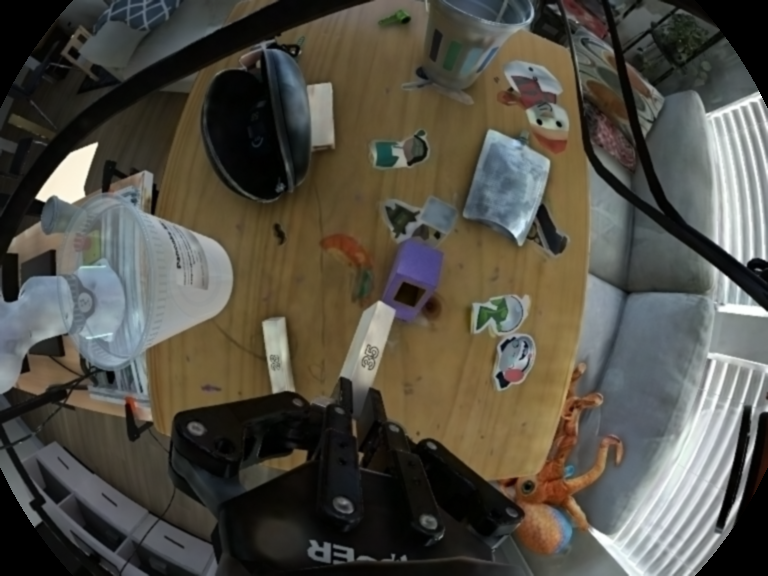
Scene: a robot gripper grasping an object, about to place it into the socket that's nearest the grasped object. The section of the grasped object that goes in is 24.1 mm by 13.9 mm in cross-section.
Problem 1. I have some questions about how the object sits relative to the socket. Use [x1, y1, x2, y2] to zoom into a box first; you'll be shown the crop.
[270, 210, 480, 420]
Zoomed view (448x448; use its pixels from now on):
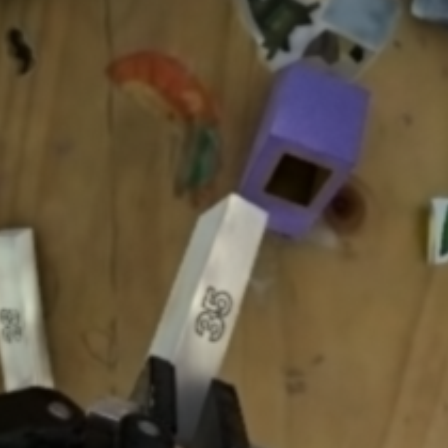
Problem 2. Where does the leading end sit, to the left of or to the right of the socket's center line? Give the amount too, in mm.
Left, 17.1 mm
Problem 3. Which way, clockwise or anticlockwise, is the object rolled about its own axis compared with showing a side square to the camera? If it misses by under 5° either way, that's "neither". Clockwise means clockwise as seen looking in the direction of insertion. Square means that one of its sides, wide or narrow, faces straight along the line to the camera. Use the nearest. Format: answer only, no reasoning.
Clockwise
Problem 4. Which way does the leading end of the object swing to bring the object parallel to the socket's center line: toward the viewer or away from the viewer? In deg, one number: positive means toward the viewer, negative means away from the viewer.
-1
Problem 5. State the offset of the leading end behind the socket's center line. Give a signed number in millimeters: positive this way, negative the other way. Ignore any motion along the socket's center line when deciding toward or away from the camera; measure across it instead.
-7.5
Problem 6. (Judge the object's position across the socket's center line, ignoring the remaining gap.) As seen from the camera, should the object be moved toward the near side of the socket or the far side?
far
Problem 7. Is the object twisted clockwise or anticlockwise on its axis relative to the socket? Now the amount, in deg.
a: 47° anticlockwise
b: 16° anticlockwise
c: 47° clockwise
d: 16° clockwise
d
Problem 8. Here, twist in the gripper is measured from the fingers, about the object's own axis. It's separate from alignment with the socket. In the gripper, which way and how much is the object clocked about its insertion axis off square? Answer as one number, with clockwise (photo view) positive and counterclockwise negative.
8°
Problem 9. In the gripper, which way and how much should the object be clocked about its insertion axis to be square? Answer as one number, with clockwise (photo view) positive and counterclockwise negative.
-8°
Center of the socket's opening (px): (296, 181)
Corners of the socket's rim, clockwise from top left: (284, 152), (333, 170), (307, 207), (262, 191)
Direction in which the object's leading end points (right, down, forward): [0.28, -0.80, 0.53]
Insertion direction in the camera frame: [0.26, -0.80, 0.54]
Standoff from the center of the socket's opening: 23.5 mm
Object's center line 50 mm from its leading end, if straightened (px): (185, 360)
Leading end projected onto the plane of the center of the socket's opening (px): (252, 155)
